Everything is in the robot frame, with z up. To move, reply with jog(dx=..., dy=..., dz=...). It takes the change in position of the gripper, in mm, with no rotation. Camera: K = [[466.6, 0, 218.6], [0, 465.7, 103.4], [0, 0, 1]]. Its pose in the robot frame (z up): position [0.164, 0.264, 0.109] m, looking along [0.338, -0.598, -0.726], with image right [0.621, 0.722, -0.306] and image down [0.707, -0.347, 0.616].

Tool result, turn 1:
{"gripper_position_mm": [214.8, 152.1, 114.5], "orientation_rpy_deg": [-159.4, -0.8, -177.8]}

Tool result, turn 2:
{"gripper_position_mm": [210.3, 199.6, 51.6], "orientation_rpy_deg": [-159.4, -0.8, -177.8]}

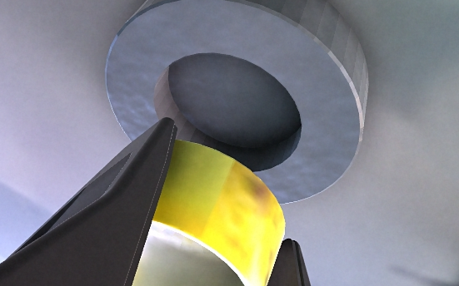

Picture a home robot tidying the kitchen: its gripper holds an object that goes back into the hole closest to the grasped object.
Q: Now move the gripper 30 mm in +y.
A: jog(dx=0.0, dy=30.0, dz=0.0)

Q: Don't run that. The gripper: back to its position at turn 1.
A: jog(dx=4.5, dy=-47.5, dz=62.9)

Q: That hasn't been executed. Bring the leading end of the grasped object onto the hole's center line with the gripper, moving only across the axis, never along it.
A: jog(dx=0.8, dy=-5.7, dz=0.0)
